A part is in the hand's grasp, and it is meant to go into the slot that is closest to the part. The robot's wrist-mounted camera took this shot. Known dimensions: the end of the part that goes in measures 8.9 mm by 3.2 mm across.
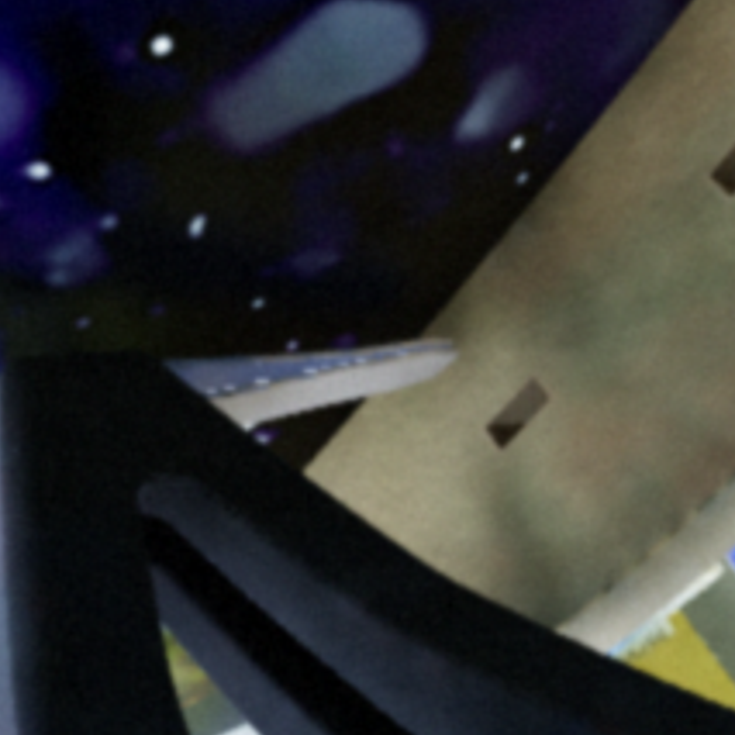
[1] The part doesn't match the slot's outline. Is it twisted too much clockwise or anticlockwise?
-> clockwise
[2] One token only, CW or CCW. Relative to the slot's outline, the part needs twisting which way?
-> CCW
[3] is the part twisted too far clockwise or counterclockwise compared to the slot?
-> clockwise
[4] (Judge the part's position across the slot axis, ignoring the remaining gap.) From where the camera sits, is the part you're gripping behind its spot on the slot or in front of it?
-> Behind
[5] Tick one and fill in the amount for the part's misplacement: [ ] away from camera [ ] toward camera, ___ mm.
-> Away from camera, 10 mm
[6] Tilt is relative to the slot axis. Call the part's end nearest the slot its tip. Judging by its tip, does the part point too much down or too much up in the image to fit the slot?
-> up
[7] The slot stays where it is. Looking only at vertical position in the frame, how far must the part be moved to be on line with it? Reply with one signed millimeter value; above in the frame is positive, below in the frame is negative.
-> -7 mm
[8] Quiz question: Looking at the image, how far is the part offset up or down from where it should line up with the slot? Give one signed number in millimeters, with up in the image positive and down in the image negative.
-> +7 mm
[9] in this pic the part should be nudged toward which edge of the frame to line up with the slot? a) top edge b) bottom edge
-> b
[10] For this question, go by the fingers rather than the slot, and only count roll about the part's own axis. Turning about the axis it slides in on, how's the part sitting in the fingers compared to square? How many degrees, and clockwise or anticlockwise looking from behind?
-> 6.2 degrees clockwise
